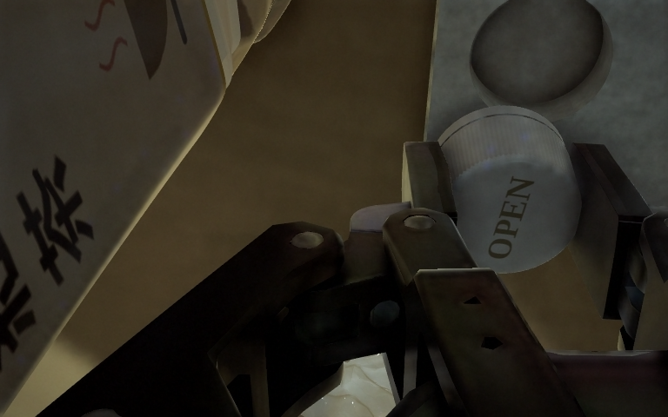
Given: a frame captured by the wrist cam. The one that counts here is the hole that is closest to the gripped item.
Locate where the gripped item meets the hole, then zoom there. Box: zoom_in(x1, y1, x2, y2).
zoom_in(258, 0, 668, 410)
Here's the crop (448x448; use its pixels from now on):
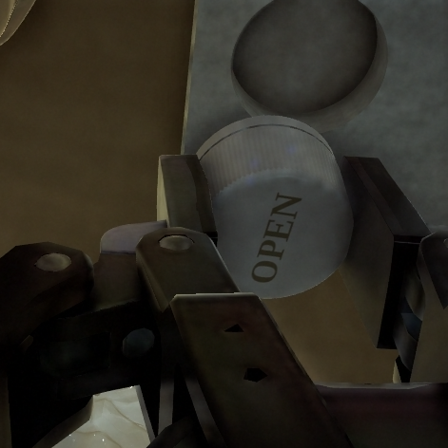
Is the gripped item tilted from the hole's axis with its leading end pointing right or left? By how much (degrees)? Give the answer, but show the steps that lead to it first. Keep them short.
Leading end at (260, 182)
20 mm back along its center line: (275, 235)
If it were straight, that would be at (266, 229)
The difference has a component of 7.3 px right
At about 5.42 px/mm, that's 7.3 / 5.42 = 1.3 mm
Its tail end leans asin(1.3 / 20) = 4° that way, so its leading end points left
Answer: 4° left
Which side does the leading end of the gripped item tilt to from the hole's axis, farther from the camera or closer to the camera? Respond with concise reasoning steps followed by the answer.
Leading end at (260, 182)
20 mm back along its center line: (275, 235)
If it were straight, that would be at (266, 229)
The difference has a component of 7.5 px farther from the camera
At about 4.58 px/mm, that's 7.5 / 4.58 = 1.6 mm
Its tail end leans asin(1.6 / 20) = 5° that way, so its leading end points closer to the camera
Answer: Closer
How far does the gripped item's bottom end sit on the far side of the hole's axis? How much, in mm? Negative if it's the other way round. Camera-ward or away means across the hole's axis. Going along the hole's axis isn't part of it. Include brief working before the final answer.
Leading end at (260, 182), hole at (308, 65)
Gap along the axis ≈ 13.7 mm
Pushed straight in, it lands at (257, 154)
Its miss has a component of 76.4 px farther from the camera
Scale that way ≈ 4.28 px/mm
Offset = 76.4 / 4.28 = 17.9 mm
Answer: 17.9
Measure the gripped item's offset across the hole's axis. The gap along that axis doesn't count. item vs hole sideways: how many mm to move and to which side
14.1 mm, right
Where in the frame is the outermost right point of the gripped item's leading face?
(336, 164)
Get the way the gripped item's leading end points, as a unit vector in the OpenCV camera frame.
[0.04, -0.55, 0.84]
